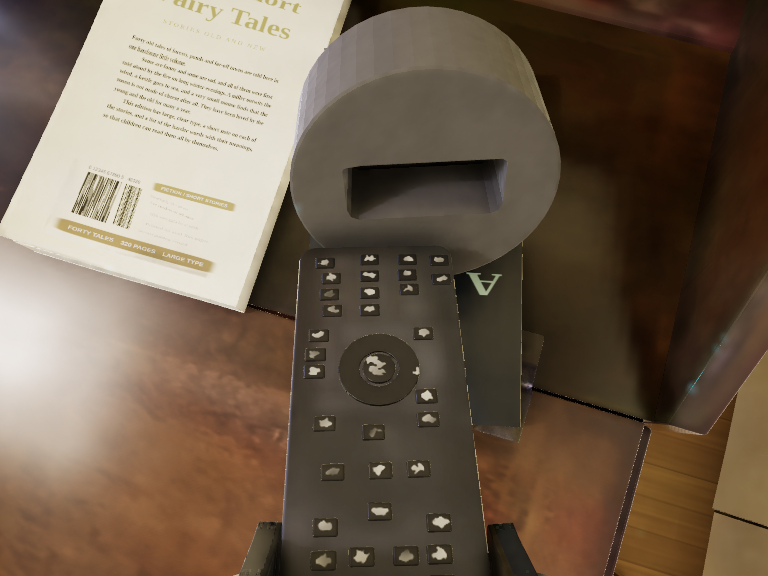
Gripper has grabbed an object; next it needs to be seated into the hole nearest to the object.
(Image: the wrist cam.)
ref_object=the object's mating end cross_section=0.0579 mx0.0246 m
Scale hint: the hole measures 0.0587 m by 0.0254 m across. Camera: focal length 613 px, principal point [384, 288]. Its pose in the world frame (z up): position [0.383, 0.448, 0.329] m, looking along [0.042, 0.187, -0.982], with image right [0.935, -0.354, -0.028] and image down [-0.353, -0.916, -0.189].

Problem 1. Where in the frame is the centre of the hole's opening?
[424, 190]
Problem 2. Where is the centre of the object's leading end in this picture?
[375, 263]
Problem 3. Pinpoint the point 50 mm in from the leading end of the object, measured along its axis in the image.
[378, 374]
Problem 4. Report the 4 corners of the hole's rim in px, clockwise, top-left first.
[341, 166], [508, 158], [501, 212], [348, 220]
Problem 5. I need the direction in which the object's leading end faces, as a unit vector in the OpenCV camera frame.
[-0.03, -0.80, 0.60]
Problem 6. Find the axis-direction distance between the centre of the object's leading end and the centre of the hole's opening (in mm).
7 mm
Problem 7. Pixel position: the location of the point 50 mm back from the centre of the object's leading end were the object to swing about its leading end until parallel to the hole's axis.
[377, 369]
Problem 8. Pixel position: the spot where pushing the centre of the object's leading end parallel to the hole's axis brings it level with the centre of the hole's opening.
[375, 251]
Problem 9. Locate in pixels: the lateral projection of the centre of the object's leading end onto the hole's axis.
[425, 202]
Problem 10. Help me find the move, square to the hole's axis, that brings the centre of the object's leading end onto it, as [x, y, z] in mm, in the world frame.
[23.7, 8.4, 26.6]
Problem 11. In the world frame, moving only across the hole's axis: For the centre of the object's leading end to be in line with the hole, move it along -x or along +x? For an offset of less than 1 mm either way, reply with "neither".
+x
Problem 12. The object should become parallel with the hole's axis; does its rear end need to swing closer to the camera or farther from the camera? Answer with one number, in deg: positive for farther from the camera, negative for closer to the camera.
-4
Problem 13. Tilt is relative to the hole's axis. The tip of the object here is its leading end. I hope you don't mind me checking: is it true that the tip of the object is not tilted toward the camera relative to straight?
No
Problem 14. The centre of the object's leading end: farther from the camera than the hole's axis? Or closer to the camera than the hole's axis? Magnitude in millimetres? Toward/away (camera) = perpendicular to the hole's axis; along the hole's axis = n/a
farther, 31 mm
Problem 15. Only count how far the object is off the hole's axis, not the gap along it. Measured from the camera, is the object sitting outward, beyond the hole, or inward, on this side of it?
Outward
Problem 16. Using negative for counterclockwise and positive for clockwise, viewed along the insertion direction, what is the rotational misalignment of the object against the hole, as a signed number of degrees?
+3°
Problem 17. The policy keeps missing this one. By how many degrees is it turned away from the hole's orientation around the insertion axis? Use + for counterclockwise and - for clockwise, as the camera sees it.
-3°
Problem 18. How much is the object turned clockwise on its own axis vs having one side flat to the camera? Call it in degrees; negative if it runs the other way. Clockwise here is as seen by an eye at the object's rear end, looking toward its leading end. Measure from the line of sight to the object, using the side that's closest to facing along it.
1
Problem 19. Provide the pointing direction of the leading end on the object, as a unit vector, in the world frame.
[0.28, 0.86, -0.43]
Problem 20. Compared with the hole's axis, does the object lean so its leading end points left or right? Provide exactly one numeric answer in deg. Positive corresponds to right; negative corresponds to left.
0
